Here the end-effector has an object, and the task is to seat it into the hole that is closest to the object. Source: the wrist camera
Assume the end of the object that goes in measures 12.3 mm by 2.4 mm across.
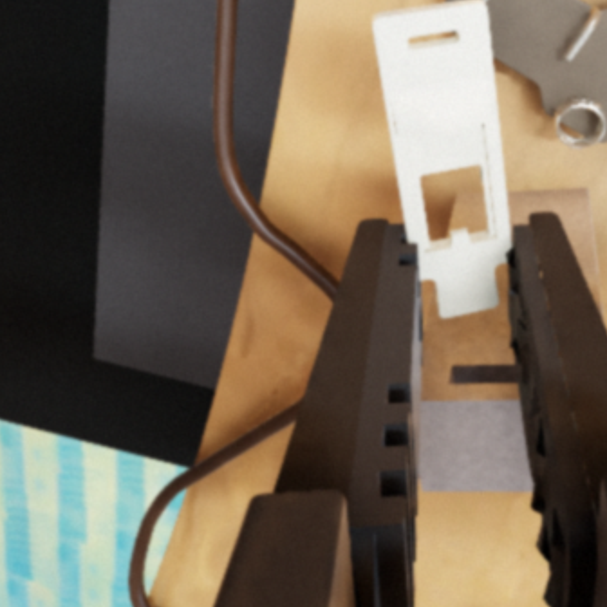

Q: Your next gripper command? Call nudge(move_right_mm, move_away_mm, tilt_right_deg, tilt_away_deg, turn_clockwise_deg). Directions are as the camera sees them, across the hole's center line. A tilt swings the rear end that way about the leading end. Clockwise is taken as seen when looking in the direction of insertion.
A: nudge(2.7, 0.2, 0, 1, 16)
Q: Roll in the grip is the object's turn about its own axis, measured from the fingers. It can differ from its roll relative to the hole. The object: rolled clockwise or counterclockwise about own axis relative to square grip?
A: counterclockwise
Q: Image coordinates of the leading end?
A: [468, 307]
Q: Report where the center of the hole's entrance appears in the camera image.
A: [498, 373]
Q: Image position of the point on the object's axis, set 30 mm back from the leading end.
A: [439, 87]
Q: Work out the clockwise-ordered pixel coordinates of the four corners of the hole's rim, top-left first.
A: [451, 365], [548, 363], [548, 382], [448, 384]
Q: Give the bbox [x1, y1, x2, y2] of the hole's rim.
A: [448, 363, 548, 384]
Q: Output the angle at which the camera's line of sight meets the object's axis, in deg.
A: 49.7°
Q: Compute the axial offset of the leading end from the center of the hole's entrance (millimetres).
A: 11 mm
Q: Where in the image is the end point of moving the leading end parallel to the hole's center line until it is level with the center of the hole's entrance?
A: [478, 378]
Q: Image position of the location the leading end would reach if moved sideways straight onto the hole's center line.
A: [489, 303]
